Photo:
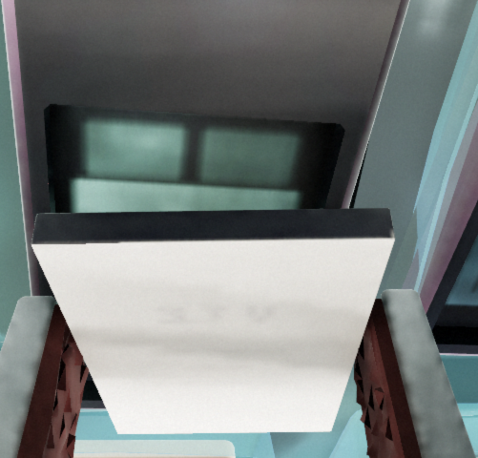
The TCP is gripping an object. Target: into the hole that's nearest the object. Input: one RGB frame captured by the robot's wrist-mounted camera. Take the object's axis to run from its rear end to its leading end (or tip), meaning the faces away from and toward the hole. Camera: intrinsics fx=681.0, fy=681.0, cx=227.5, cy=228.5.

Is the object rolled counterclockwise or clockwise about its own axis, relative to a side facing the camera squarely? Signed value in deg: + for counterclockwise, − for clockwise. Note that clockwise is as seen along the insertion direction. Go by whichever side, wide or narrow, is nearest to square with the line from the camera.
1.4
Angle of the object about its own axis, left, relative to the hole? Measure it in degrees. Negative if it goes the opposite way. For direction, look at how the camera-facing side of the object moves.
8.3
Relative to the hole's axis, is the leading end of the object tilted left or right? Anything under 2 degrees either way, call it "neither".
Right
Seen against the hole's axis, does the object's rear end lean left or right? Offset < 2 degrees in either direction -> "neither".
Left
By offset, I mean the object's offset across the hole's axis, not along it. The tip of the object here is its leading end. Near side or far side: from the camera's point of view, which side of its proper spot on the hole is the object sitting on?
Near side
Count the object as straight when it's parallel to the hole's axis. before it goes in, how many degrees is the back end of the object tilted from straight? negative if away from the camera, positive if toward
-14.6°
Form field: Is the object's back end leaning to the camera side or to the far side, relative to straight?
The back end leans 14.6° to the far side.
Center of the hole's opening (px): [181, 284]
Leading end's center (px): [220, 335]
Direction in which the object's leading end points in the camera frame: [-0.01, -0.82, 0.57]
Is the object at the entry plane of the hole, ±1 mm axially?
No
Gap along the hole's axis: 13.6 mm
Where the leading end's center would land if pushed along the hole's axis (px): [215, 275]
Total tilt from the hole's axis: 14.9 degrees
